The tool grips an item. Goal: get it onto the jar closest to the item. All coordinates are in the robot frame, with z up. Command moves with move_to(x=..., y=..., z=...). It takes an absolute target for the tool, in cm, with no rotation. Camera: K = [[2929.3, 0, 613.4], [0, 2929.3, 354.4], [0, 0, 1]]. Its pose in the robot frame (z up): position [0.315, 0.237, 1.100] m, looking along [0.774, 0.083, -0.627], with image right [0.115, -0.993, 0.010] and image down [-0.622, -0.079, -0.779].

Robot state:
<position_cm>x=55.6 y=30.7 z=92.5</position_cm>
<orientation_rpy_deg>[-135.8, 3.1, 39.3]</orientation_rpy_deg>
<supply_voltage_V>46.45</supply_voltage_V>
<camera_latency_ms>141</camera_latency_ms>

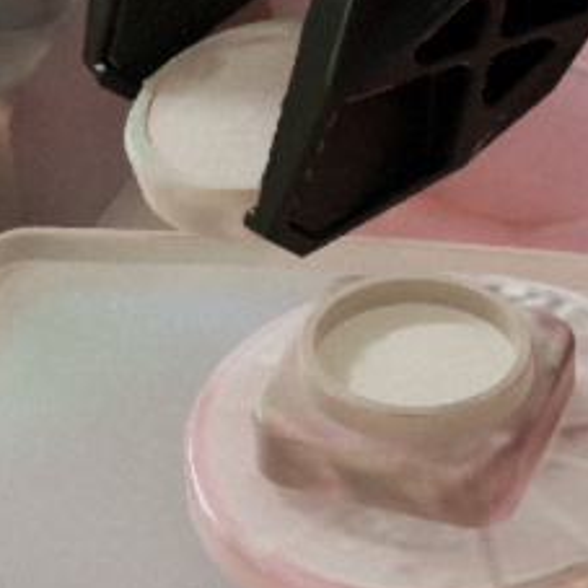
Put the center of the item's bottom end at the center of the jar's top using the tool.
move_to(x=55.5, y=29.3, z=90.2)
